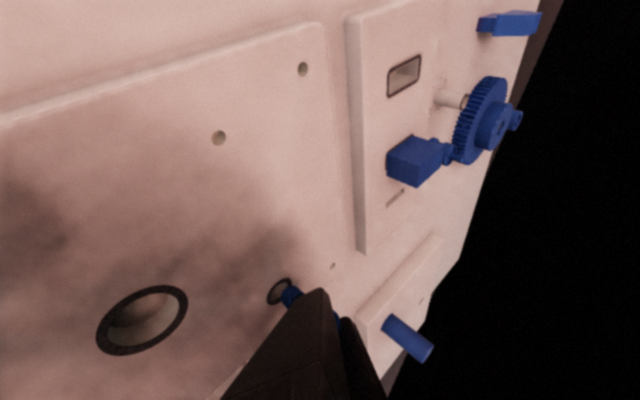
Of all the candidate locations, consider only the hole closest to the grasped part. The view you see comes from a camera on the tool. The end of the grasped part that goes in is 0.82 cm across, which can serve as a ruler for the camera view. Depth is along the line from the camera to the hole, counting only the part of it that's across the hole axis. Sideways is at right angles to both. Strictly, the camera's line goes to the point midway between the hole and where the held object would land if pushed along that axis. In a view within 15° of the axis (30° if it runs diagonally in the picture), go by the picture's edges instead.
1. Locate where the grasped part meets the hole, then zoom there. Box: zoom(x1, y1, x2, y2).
zoom(230, 240, 330, 340)
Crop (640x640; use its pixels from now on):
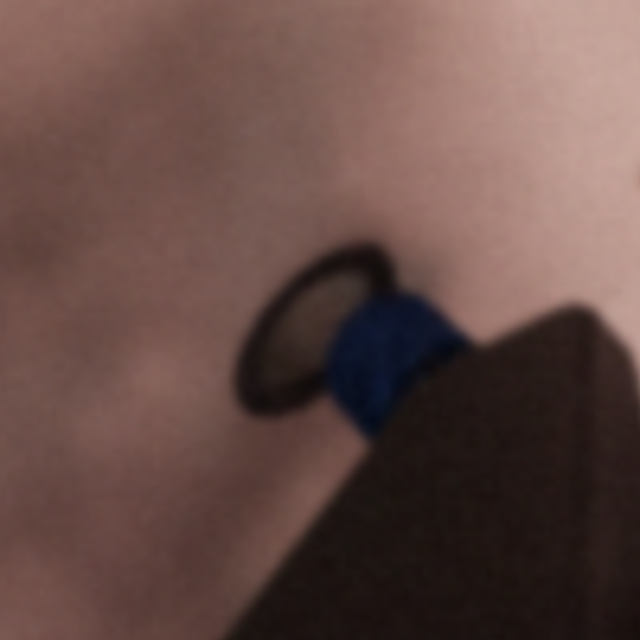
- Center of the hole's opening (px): (318, 332)
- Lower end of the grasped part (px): (384, 353)
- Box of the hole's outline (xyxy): [260, 271, 374, 392]
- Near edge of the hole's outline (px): (290, 305)
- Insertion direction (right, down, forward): [-0.69, -0.41, 0.60]
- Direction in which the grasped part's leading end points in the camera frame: [-0.46, -0.10, 0.88]
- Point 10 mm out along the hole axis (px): (420, 432)
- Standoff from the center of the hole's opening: 5 mm
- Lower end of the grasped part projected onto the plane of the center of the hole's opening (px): (339, 309)
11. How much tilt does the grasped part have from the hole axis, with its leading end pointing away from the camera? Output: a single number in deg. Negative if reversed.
27
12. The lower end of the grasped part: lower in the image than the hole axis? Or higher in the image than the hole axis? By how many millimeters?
2 mm higher
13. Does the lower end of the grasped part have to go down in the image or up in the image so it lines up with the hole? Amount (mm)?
2 mm down
